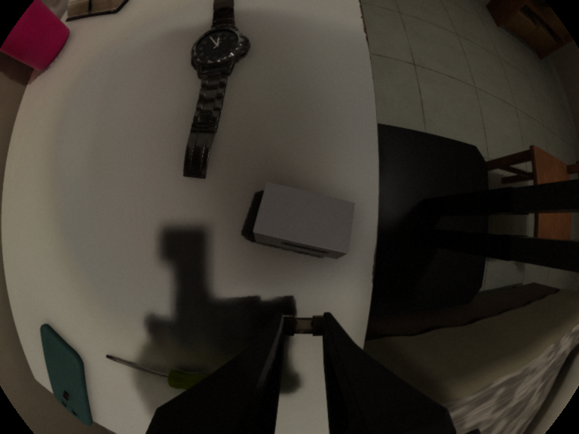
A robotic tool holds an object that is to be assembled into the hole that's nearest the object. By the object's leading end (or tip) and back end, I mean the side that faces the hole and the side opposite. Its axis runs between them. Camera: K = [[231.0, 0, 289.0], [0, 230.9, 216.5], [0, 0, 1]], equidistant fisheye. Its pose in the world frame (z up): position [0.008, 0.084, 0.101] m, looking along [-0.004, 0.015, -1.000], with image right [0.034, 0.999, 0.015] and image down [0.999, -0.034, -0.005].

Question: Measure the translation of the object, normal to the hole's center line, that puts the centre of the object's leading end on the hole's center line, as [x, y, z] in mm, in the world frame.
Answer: [-2.3, -6.1, 1.9]
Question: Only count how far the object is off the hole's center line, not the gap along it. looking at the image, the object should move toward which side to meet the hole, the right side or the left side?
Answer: the left side
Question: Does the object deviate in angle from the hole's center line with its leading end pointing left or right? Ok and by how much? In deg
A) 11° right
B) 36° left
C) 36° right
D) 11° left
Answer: D
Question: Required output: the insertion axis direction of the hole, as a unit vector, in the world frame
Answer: [-0.91, 0.25, -0.32]
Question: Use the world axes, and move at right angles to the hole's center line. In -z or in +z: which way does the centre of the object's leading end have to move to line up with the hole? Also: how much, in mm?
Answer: Can't tell exactly from this view: probably between 5.0 mm -z and 5.0 mm +z. I'd look again from closer, or from another side.
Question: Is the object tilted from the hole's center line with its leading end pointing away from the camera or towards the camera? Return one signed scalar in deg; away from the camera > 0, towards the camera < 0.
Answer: +9
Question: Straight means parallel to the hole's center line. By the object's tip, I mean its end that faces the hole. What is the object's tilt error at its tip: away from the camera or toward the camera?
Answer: The tip is off by 9° away from the camera.
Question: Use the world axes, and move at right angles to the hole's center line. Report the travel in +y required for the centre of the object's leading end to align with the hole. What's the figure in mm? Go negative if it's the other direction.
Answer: -6.1
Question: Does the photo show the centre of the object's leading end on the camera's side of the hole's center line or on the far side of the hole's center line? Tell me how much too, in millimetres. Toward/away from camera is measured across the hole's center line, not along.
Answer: Can't tell exactly from this view: somewhere between 1.0 mm to the far side and 11.0 mm to the far side. I'd look again from closer, or from another side.
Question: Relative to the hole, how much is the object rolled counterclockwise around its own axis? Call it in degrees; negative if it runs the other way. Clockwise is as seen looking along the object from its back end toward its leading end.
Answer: +8
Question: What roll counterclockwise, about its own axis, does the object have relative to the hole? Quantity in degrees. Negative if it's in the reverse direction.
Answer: +8
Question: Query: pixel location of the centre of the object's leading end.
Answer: (303, 315)
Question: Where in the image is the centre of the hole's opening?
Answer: (305, 248)
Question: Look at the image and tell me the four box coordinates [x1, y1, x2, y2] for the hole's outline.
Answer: [284, 242, 326, 253]
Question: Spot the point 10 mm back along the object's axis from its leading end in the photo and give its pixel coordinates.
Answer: (303, 335)
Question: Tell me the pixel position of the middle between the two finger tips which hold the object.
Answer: (303, 321)
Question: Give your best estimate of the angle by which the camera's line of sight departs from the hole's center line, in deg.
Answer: 78°
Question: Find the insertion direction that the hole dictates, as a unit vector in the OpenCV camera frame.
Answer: [0.21, -0.92, 0.33]
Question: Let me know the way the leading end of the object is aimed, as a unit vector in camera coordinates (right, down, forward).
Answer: [0.02, -0.87, 0.49]
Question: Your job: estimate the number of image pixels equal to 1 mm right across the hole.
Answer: 2.0
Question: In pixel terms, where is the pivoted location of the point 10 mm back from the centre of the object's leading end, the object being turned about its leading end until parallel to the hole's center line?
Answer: (299, 334)
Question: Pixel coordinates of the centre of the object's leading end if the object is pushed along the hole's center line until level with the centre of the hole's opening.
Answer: (316, 251)
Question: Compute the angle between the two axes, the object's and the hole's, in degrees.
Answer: 14°
